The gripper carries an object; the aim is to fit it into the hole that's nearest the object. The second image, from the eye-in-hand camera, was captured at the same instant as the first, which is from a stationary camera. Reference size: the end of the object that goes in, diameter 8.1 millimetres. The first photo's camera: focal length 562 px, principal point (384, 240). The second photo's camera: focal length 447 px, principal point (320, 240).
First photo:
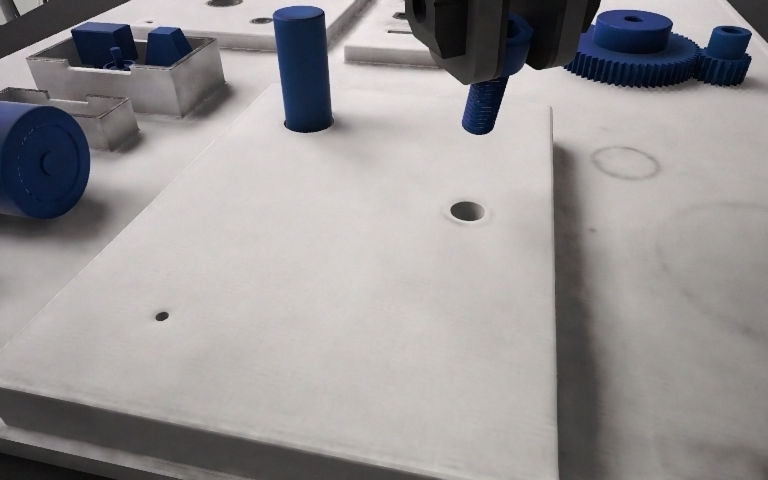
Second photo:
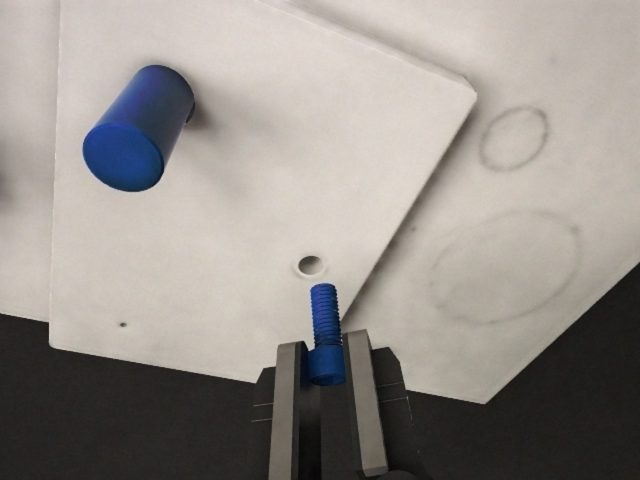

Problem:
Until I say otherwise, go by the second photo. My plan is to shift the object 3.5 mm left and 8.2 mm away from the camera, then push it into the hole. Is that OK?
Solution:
No. Swing the object's rear end 18.7° toward the camera, pivoting on its leading end. Then make that move, and push it straight in.
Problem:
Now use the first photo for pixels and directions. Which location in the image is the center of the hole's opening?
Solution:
(468, 210)
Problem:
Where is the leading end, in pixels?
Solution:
(477, 125)
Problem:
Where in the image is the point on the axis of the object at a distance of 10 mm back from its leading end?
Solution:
(485, 94)
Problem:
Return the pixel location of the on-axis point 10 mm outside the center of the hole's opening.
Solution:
(471, 177)
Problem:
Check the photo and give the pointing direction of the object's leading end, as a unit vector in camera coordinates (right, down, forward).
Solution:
[-0.07, 0.57, 0.82]
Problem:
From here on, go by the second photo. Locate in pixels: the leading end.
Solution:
(323, 289)
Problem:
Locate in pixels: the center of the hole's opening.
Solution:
(311, 265)
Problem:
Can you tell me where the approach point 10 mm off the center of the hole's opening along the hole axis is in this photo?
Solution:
(312, 285)
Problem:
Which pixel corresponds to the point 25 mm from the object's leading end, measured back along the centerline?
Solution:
(330, 369)
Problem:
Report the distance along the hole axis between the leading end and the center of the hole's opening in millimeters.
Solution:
20.2 mm
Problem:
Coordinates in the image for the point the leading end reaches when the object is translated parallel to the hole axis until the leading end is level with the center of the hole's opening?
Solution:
(319, 247)
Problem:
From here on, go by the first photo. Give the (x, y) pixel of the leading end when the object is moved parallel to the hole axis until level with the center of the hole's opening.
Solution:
(470, 192)
